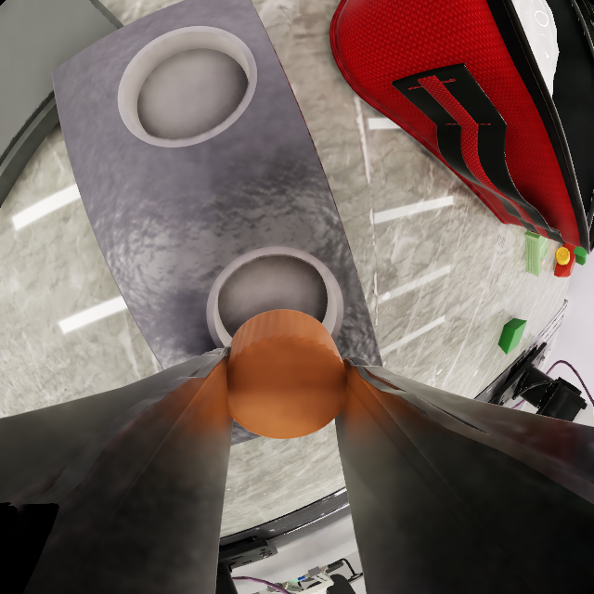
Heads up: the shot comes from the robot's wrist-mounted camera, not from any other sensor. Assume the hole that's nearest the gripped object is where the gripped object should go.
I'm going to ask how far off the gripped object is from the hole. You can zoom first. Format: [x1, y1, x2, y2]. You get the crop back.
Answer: [160, 120, 440, 400]
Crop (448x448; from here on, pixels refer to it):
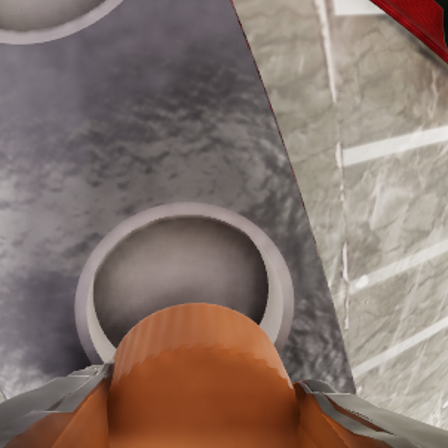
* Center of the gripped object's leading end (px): (196, 385)
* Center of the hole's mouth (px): (186, 314)
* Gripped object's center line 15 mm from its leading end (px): (202, 439)
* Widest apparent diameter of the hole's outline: 197 px
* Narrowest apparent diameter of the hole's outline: 183 px
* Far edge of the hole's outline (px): (205, 397)
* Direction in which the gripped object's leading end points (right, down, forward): [-0.10, -0.29, 0.95]
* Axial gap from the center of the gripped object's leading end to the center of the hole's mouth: 2.0 mm
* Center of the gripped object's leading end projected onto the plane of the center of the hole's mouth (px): (194, 379)
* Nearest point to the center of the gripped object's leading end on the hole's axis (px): (187, 318)
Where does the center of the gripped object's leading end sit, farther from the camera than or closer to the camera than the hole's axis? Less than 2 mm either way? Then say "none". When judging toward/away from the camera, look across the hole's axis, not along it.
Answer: Farther
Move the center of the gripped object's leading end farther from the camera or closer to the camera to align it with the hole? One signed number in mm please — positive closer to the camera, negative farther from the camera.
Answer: 11.6
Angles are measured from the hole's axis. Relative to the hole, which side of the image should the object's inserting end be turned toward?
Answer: Left
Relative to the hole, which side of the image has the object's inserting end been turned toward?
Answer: Right
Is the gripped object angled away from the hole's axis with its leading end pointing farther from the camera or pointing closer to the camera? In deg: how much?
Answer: Farther, 1°
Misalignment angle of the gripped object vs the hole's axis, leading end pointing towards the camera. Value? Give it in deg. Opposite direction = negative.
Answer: -1
